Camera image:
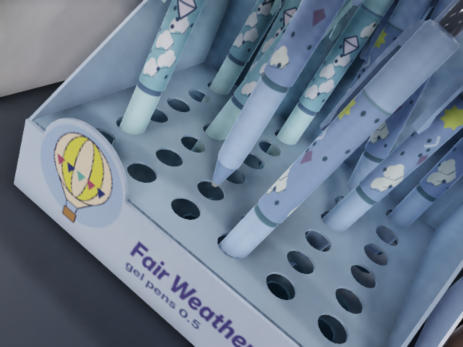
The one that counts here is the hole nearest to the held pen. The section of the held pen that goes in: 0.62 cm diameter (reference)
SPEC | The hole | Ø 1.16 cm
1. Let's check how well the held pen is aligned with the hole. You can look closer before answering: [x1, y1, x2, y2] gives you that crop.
[160, 120, 260, 220]
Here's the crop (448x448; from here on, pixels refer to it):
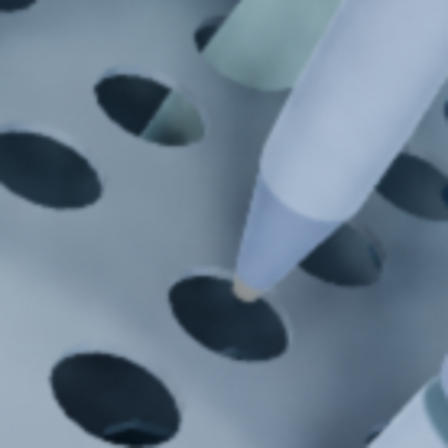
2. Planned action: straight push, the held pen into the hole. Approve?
Not yet. Swing the held pen's upper end 4 degrees to the left, pivoting on its leading end. Then push it straight in.
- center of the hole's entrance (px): [230, 314]
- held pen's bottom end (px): [244, 292]
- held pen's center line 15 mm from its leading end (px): [317, 170]
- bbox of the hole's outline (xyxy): [168, 268, 292, 362]
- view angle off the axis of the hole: 52 degrees
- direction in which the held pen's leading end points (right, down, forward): [-0.42, 0.69, 0.59]
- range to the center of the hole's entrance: 19.8 cm
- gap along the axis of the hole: 3.1 mm
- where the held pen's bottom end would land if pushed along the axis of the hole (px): [232, 317]
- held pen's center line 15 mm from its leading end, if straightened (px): [307, 163]
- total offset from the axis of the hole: 0.4 mm
